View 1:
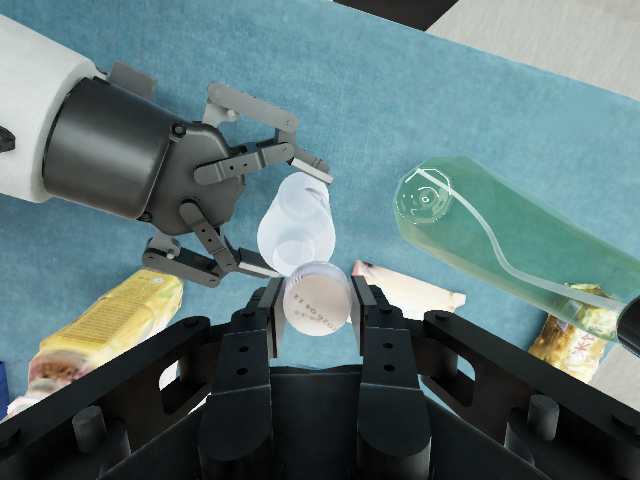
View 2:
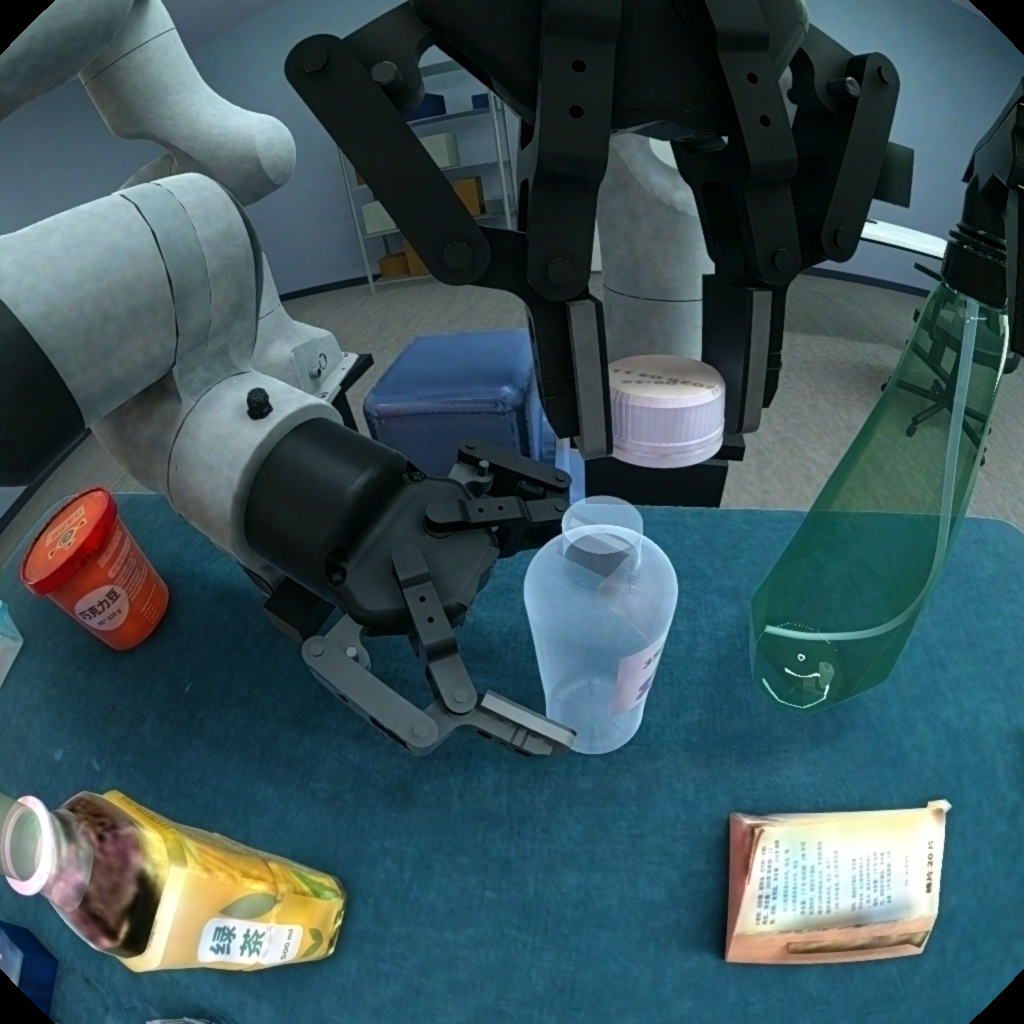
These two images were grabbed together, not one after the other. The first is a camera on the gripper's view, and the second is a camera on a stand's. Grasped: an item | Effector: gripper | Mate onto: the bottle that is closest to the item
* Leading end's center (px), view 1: [317, 291]
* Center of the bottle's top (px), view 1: [293, 259]
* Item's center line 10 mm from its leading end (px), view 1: [317, 299]
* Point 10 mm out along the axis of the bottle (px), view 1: [292, 266]
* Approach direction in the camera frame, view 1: [-0.03, -0.33, 0.94]
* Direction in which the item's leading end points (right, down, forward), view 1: [-0.01, -0.21, 0.98]
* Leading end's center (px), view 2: [659, 435]
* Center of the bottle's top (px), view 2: [602, 522]
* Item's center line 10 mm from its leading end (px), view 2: [660, 399]
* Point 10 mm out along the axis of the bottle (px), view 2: [602, 498]
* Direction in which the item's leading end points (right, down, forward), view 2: [0.14, 0.80, 0.59]
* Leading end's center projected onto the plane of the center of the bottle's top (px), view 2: [650, 524]
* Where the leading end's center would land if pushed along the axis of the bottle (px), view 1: [316, 265]

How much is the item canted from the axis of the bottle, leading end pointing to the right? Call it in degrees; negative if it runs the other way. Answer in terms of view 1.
1

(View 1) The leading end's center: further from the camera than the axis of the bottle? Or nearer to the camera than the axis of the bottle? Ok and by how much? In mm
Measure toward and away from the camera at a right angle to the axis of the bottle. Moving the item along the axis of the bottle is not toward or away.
3.0 mm further

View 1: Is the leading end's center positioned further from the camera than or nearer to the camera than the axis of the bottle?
Further

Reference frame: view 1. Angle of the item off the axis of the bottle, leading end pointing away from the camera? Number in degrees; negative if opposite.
7

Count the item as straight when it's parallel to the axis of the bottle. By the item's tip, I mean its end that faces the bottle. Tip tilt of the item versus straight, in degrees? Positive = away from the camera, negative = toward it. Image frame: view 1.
+7°

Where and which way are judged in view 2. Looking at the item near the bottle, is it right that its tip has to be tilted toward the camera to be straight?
No

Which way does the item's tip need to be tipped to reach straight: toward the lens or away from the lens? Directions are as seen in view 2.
Away from the lens, by 6°.
